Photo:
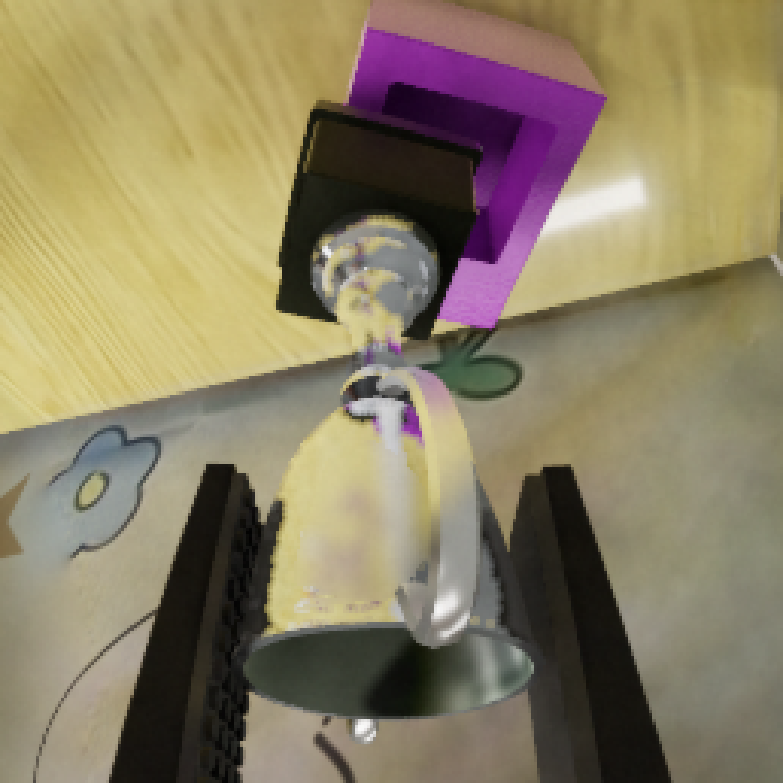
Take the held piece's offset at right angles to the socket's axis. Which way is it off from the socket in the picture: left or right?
Left

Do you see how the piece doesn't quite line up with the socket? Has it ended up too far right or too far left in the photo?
It's ended up too far left.

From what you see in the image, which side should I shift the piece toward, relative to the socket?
The right

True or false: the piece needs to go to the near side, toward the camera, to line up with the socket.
False

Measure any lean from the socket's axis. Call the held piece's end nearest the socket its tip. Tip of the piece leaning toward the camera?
No

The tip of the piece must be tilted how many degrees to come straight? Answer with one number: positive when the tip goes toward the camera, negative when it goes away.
+6°

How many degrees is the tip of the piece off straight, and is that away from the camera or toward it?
6°, away from the camera
